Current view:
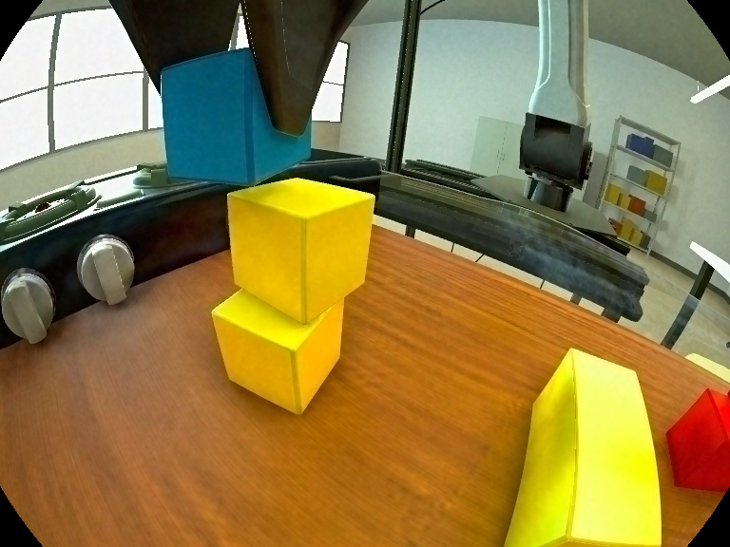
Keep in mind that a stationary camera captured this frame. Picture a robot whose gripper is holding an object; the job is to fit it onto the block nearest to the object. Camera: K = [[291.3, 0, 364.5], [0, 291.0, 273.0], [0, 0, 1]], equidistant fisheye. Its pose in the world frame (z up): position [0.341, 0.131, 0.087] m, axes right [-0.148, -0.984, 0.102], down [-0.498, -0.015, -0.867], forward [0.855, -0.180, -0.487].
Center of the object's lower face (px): [240, 166]
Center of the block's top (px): [300, 191]
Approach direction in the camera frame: [-0.10, 0.87, 0.49]
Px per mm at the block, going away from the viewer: 1.0
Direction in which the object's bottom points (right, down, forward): [-0.08, 0.82, 0.57]
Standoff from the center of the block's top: 6.7 mm
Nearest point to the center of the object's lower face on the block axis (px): [301, 167]
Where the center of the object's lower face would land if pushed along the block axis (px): [241, 190]

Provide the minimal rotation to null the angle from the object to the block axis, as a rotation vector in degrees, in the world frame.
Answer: [2, 6, 0]

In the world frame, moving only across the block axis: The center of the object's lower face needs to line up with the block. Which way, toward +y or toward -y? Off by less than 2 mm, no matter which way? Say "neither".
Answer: -y

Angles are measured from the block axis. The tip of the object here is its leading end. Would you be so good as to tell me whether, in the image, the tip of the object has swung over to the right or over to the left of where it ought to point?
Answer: It has swung 2.9° over to the right.

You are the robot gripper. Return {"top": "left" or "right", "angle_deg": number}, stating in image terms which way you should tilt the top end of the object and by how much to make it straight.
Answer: {"top": "right", "angle_deg": 2.9}

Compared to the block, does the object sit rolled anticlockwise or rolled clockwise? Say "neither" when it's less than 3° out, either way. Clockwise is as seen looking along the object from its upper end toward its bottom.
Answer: Anticlockwise

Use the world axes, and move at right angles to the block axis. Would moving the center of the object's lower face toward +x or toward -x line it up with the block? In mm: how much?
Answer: -x, 1.5 mm

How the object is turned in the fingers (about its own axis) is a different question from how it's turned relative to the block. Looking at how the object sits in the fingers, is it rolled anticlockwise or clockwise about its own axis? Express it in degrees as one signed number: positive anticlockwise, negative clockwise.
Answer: -0.9

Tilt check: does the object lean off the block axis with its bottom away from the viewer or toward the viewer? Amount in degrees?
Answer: Away, 5.2°

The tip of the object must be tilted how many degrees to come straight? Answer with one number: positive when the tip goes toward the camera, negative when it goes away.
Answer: +5.2°

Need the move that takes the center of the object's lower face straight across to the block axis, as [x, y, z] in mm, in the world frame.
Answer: [-1.5, -16.9, 0.0]

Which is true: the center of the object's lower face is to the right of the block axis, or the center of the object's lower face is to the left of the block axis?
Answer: Left

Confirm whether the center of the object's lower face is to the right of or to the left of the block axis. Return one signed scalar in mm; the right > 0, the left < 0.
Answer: -16.5
